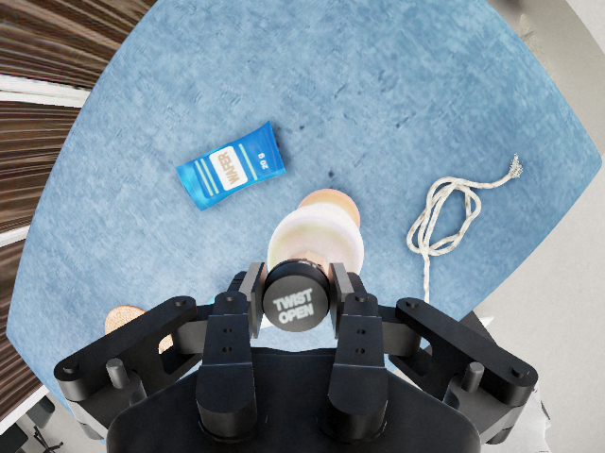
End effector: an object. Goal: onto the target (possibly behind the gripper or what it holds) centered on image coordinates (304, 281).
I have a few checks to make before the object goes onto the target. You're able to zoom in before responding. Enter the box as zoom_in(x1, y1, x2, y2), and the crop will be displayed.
zoom_in(220, 230, 340, 350)
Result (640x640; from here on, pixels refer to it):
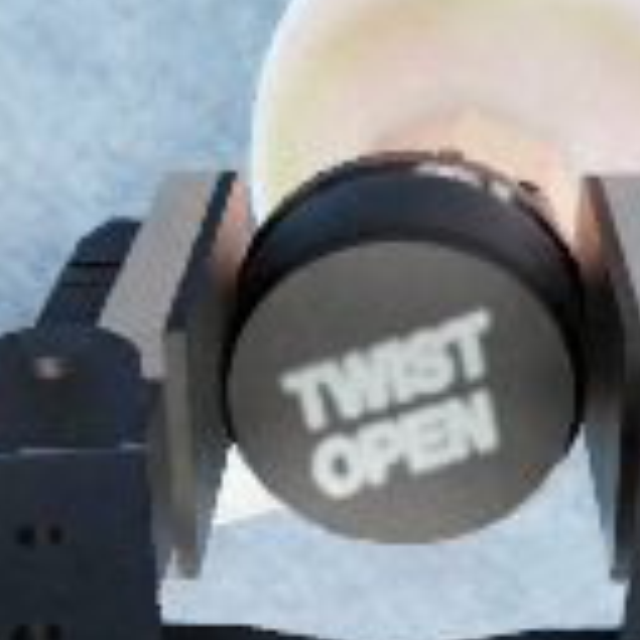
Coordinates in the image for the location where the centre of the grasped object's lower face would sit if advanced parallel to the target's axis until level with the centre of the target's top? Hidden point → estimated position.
[432, 253]
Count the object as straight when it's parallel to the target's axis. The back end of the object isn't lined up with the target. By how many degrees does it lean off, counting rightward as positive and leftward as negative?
+7.3°
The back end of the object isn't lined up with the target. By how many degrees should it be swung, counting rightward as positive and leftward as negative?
-7.3°
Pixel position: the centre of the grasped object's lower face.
[410, 315]
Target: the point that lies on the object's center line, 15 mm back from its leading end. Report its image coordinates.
[407, 390]
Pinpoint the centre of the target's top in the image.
[448, 273]
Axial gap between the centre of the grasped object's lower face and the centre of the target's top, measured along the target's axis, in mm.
15.3 mm
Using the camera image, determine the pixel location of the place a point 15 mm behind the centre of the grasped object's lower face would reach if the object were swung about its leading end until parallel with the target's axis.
[384, 388]
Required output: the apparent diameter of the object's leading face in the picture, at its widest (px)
353 px
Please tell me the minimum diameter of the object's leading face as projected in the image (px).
315 px
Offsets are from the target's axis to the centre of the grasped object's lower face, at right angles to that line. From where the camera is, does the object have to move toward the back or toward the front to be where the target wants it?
back
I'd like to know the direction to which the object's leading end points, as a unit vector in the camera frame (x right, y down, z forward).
[0.00, -0.24, 0.97]
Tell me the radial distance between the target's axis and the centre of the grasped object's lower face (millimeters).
2.7 mm
